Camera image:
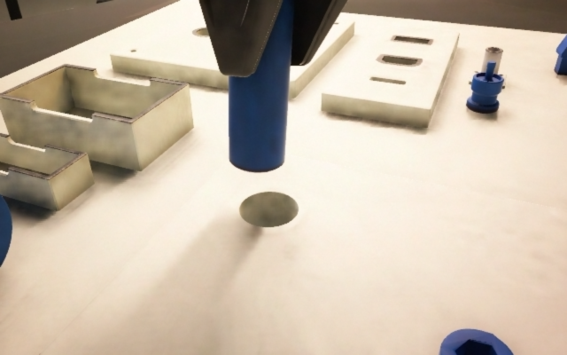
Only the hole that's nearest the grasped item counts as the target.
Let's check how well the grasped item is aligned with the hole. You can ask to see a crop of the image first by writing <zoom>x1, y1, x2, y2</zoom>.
<zoom>160, 40, 390, 270</zoom>
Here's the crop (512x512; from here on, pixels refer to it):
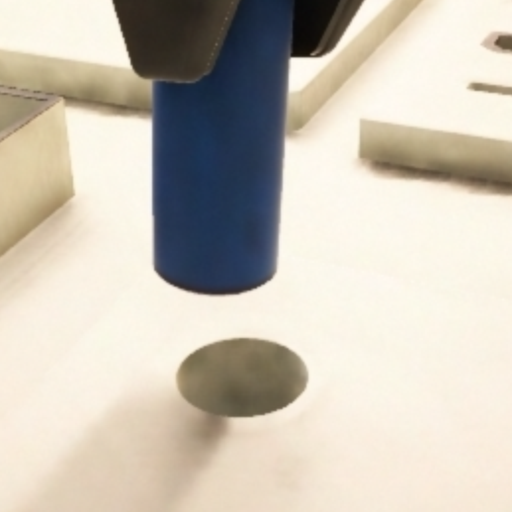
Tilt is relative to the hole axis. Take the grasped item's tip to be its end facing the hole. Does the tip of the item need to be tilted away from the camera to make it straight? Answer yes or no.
yes
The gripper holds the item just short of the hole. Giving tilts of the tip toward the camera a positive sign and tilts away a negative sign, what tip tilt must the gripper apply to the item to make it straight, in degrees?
-3°
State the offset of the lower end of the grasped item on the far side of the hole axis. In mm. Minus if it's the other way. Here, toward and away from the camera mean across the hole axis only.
3.9
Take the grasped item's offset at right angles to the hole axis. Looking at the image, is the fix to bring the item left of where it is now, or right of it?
The fix is to bring it right.
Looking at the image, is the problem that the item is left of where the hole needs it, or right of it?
It's left of it.
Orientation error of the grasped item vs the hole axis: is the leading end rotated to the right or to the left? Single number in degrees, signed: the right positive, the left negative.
-4
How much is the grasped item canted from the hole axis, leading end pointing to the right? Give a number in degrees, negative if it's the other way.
-4
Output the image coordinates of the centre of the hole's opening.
[242, 375]
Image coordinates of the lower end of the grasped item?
[215, 267]
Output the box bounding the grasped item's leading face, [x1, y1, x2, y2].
[152, 238, 277, 298]
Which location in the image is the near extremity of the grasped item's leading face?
[216, 298]
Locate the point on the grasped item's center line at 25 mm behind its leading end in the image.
[220, 76]
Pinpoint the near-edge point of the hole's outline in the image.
[244, 416]
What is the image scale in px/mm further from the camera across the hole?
4.5
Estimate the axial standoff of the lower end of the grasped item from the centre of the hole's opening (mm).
14.3 mm
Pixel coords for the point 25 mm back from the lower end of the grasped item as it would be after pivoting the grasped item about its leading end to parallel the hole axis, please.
[206, 80]
